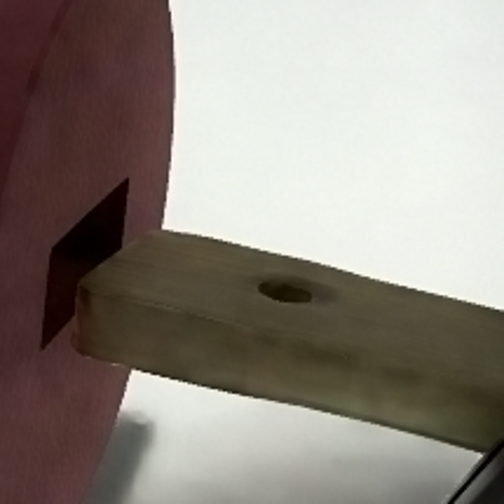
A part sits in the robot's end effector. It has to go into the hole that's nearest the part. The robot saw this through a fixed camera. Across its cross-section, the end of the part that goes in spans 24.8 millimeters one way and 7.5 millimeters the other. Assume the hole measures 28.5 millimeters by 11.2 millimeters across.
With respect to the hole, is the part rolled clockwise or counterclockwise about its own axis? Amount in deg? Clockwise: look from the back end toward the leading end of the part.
clockwise, 1.1 degrees
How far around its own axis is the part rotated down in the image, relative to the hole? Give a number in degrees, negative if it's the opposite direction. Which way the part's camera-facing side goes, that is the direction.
-1.1
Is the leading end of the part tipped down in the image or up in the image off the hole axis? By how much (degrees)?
up, 1.1 degrees
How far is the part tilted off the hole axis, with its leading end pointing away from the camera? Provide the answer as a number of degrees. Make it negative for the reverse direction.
4.6
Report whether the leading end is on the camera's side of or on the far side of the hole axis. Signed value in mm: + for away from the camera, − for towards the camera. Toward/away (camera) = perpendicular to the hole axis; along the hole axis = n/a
2.3
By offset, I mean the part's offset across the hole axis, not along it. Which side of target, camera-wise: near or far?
Far.
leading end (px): (109, 284)
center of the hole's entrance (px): (87, 257)
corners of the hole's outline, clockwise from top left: (49, 248), (129, 174), (120, 265), (40, 353)
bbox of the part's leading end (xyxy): [63, 224, 149, 351]
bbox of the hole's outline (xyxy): [40, 174, 129, 353]
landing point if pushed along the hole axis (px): (88, 280)
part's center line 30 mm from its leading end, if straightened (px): (386, 342)
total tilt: 4.8 degrees
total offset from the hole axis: 3.3 mm
